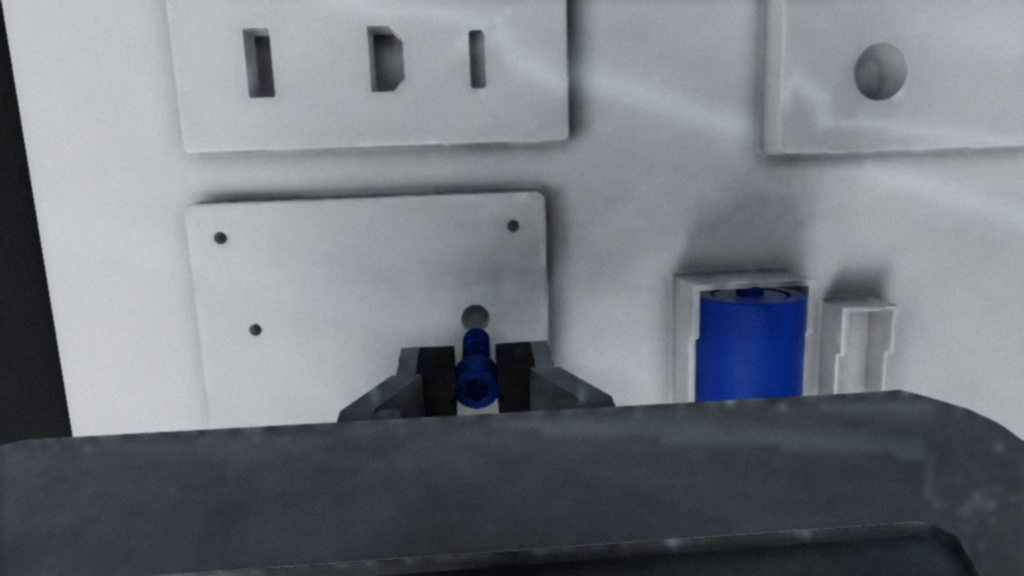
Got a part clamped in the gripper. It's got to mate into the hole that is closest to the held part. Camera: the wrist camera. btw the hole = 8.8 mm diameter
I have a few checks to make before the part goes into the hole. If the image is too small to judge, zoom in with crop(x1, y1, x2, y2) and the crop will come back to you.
crop(390, 260, 520, 390)
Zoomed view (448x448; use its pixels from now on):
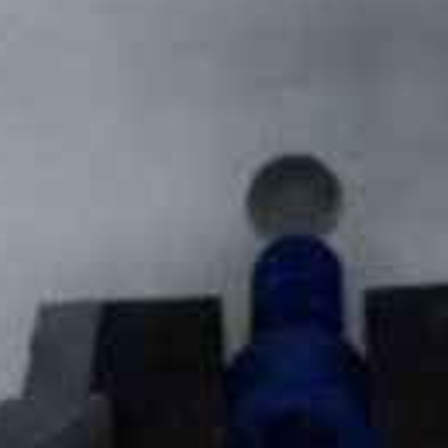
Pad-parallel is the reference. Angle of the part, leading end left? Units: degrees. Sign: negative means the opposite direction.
-1
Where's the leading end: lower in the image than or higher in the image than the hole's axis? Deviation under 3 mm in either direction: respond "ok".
lower
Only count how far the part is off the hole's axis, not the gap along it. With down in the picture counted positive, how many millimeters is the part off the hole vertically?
4.4 mm
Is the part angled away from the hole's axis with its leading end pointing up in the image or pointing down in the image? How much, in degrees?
up, 14°
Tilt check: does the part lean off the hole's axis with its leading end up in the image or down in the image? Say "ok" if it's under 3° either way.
up
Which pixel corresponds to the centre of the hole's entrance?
[295, 202]
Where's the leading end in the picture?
[297, 272]
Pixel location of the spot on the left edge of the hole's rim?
[246, 202]
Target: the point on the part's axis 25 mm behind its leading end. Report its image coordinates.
[298, 424]
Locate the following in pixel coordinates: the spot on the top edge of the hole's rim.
[294, 154]
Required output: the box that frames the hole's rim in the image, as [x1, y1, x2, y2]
[247, 155, 342, 248]
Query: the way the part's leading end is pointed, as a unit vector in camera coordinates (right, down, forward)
[-0.06, -0.41, 0.91]
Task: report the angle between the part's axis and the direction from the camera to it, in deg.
29°
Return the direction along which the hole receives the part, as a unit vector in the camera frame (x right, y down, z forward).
[-0.06, -0.17, 0.98]
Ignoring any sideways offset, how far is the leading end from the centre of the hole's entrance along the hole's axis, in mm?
Hard to tell when looking along the axis: probably 3 to 24 mm. A side view would settle it.
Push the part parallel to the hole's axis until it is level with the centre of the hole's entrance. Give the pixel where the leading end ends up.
[296, 247]
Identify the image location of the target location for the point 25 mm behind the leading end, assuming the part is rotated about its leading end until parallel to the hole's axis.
[299, 351]
